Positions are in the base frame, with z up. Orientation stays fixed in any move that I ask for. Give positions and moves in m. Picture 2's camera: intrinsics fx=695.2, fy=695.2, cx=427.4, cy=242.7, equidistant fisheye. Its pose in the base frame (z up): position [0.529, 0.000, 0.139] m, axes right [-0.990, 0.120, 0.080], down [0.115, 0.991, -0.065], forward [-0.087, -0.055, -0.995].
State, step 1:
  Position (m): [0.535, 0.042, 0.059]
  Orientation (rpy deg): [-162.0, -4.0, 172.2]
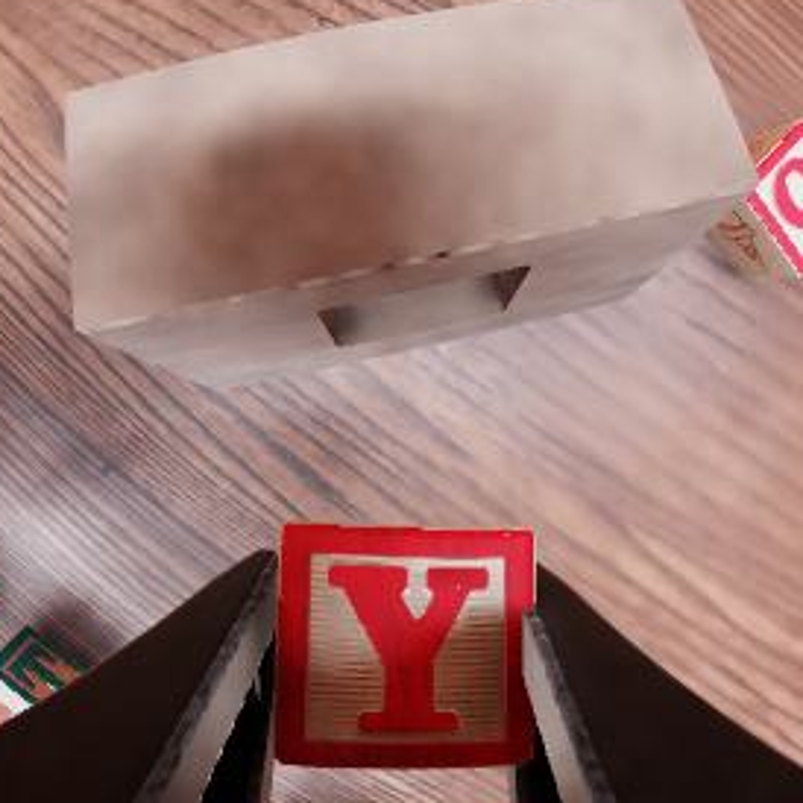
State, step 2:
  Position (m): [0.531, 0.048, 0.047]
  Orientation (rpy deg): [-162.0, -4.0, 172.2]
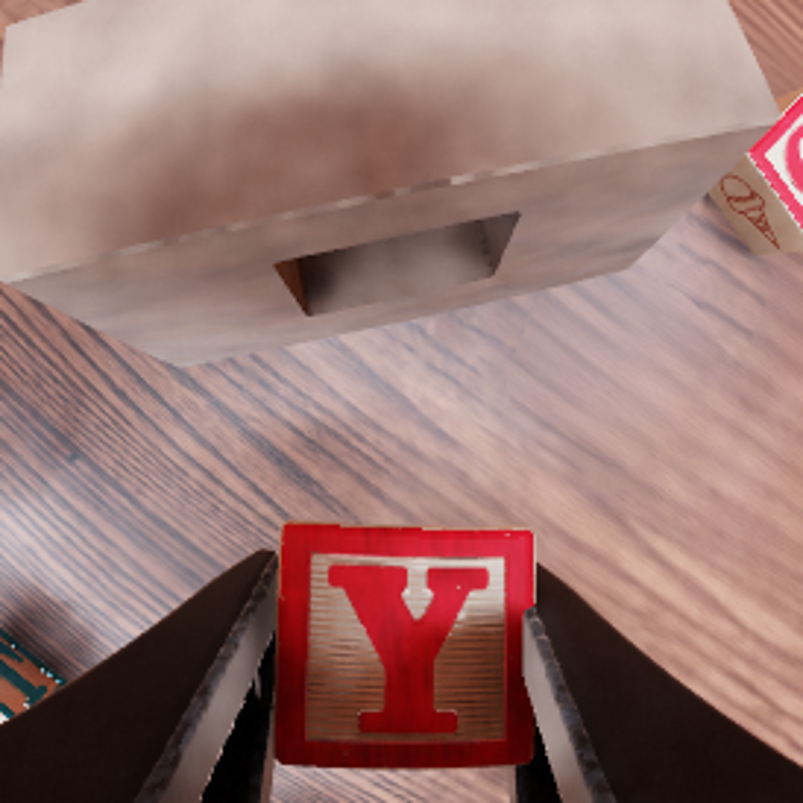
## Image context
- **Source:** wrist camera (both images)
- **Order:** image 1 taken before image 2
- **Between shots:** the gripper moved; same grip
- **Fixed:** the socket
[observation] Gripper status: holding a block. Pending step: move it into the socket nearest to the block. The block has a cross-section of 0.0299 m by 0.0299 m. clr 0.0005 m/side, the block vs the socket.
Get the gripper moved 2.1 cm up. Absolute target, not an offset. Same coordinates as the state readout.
[0.531, 0.048, 0.068]

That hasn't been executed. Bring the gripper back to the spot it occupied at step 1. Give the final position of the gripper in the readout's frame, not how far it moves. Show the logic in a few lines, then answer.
Now at [0.531, 0.048, 0.047]
Move by [0.004, -0.006, 0.012]
x: 0.531 + 0.004 = 0.535
y: 0.048 - 0.006 = 0.042
z: 0.047 + 0.012 = 0.059
So: [0.535, 0.042, 0.059]
